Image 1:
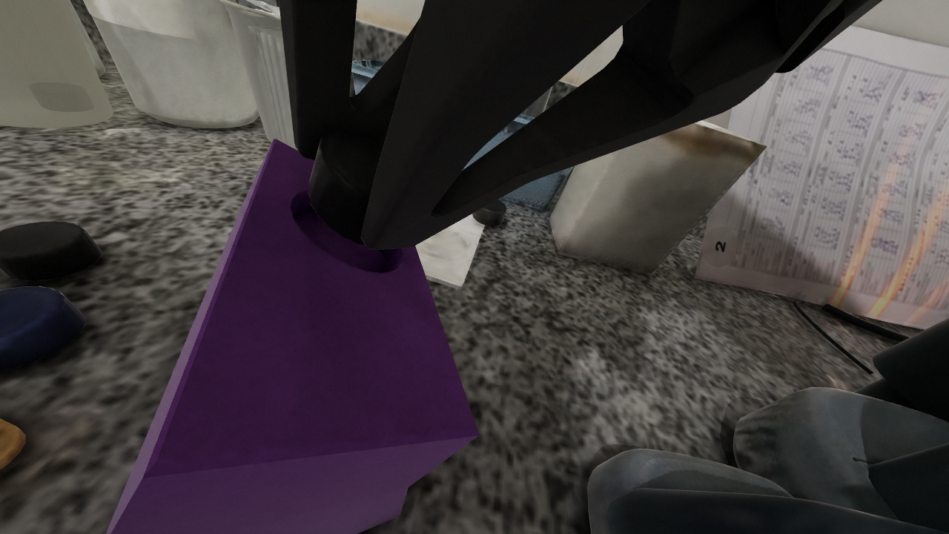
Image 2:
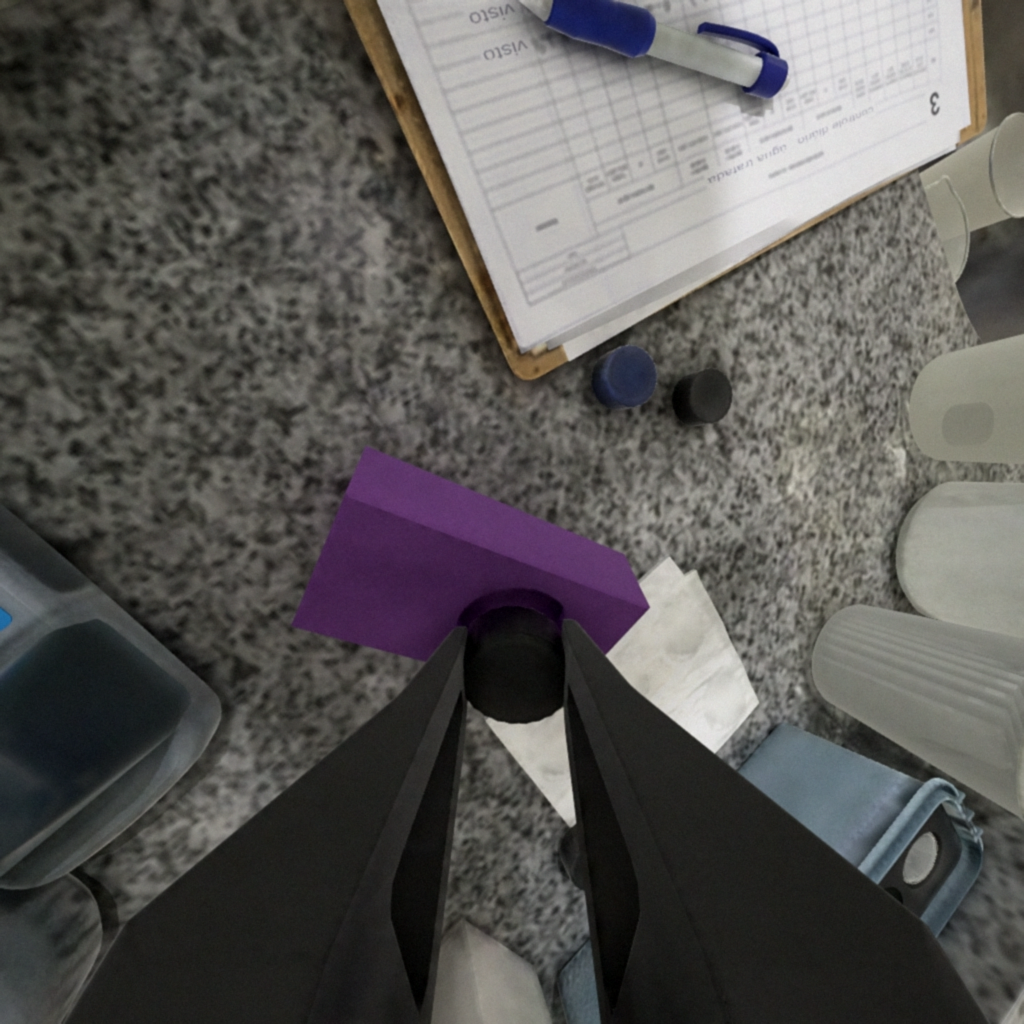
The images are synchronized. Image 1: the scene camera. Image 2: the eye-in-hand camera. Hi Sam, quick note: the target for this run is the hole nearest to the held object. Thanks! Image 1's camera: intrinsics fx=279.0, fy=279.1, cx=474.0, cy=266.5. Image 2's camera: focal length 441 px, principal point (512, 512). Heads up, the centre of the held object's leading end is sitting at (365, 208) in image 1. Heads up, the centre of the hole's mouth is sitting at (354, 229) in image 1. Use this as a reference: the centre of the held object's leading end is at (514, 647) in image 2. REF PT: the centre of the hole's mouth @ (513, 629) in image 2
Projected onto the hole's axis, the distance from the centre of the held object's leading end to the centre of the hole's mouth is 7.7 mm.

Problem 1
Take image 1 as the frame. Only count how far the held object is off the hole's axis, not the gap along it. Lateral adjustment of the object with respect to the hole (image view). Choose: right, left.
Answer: Right
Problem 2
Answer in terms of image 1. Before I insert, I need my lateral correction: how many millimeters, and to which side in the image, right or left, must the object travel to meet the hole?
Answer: 0.7 mm, right
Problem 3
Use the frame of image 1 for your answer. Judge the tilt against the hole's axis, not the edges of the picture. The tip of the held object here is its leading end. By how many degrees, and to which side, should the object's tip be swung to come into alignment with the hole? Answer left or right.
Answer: 4.9 degrees, left
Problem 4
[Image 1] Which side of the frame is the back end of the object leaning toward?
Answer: Left
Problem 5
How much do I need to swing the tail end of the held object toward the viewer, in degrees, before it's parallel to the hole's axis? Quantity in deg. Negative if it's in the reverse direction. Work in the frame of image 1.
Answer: -13.7
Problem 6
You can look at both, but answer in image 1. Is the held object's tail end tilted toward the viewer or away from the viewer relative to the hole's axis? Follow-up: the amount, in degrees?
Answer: Toward, 13.7°
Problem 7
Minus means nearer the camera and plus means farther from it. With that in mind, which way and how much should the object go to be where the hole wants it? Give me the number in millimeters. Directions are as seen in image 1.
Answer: +1.5 mm
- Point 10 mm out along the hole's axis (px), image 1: (373, 201)
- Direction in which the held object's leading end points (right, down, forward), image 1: [-0.59, 0.58, 0.56]
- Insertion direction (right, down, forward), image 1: [-0.65, 0.68, 0.34]
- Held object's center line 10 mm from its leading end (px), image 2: (514, 674)
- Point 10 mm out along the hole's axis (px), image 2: (516, 658)
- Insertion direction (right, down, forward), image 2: [-0.10, -0.54, 0.83]
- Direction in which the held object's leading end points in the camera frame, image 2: [0.00, -0.34, 0.94]
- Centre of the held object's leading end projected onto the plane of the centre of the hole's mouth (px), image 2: (511, 625)
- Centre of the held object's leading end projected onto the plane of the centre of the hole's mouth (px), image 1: (350, 230)
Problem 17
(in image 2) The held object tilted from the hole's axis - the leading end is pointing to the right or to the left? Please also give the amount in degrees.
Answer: Right, 4.1°
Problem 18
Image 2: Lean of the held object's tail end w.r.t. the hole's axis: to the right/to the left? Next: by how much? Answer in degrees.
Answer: Left, 4.1°
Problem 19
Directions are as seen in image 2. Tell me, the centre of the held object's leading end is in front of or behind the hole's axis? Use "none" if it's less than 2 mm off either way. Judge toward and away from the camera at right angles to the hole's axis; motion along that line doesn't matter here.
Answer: none
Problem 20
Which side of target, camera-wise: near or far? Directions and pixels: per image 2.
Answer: Near.
